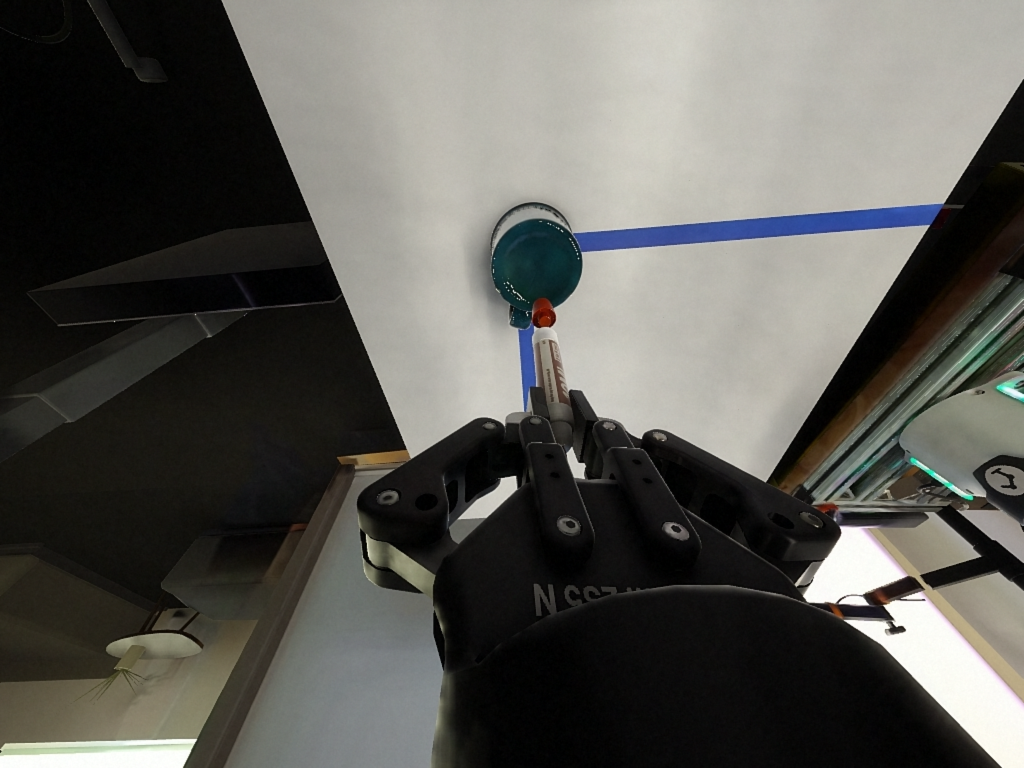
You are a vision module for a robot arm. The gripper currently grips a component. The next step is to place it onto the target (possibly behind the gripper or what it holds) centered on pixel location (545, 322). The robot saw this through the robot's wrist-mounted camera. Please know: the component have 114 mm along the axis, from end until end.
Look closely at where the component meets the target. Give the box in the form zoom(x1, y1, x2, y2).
zoom(500, 290, 600, 390)
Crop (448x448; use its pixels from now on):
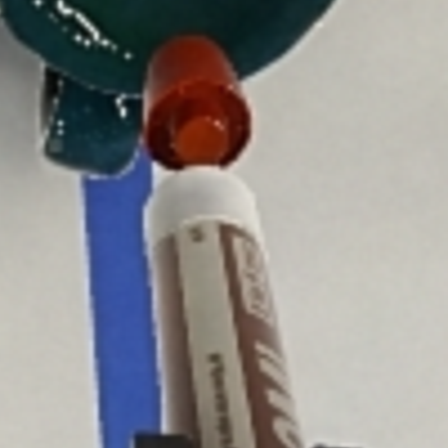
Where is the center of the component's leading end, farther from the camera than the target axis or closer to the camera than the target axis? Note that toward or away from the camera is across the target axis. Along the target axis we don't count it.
farther
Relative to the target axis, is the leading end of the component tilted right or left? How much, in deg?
0.9° right
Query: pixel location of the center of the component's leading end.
(199, 215)
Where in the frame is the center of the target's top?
(201, 143)
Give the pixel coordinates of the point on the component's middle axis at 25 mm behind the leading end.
(212, 299)
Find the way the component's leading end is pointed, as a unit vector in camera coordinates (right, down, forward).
[0.01, -0.60, 0.80]
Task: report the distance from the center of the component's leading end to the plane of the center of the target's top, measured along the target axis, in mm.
16
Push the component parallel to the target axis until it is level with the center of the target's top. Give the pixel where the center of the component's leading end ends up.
(190, 167)
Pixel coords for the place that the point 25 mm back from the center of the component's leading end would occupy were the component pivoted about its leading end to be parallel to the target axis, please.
(215, 298)
